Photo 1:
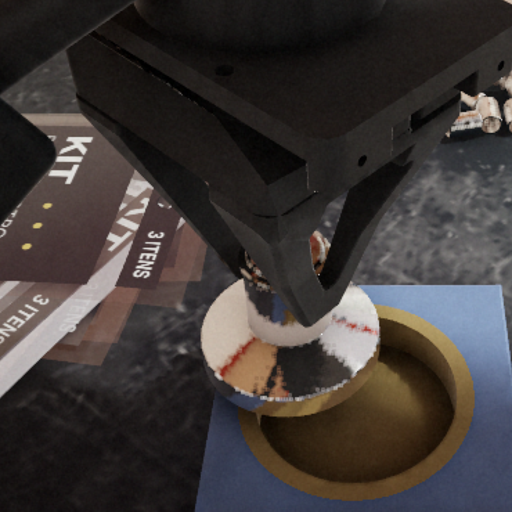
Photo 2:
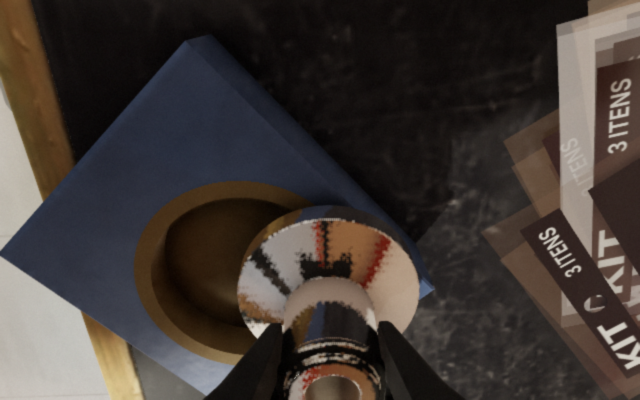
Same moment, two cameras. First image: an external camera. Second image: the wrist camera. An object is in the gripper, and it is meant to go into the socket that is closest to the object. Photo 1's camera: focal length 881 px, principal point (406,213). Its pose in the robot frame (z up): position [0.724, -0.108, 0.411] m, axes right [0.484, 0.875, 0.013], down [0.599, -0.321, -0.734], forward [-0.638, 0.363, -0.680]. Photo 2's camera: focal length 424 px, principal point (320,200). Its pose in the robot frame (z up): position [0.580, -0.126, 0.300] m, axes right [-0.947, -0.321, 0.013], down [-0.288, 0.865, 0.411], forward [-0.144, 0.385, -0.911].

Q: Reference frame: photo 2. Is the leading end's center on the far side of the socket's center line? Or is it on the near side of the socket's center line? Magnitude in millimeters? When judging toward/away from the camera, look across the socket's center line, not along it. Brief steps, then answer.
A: Photo 2: leading end at (327,282), socket at (246,283)
Photo 1: leading end at (292,344), socket at (356,392)
Let g be the gap along the axis, d the offset away from photo 2's camera, and s the offset to the right in photo 2
s ≈ 26.4 mm
In photo 2 it looks -5.6 mm out along the axis: 0.59 g + 0.8 d - 0.12 s = -5.6
In photo 1 it looks -20.0 mm across the axis (right is positive): 0.8 d - 0.6 s = -20.0
Solving: g = 2.9 mm, d = -5.2 mm
Final answer: near side, 5.2 mm
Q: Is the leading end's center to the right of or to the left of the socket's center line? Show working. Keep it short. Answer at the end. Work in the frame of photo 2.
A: Leading end at (327,282), socket at (246,283)
Gap along the axis ≈ 3.1 mm
Pushed straight in, it lands at (327,277)
Its miss has a component of 79.9 px right
Scale that way ≈ 3.02 px/mm
Offset = 79.9 / 3.02 = 26.5 mm
Final answer: right
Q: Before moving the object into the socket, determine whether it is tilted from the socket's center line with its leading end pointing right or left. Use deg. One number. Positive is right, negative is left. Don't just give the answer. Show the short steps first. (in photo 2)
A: Leading end at (327,282)
30 mm back along its center line: (330,353)
If it were straight, that would be at (331,350)
The difference has a component of 0.3 px left
At about 3.83 px/mm, that's 0.3 / 3.83 = 0.1 mm
Its tail end leans asin(0.1 / 30) = 0° that way
Final answer: 0
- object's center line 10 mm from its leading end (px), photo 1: (290,323)
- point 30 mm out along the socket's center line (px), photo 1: (353,330)
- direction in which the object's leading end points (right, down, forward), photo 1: [-0.04, 0.75, 0.66]
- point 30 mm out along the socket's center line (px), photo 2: (230,349)
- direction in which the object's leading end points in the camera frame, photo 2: [-0.01, -0.44, 0.90]
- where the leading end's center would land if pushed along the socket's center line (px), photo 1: (292,350)
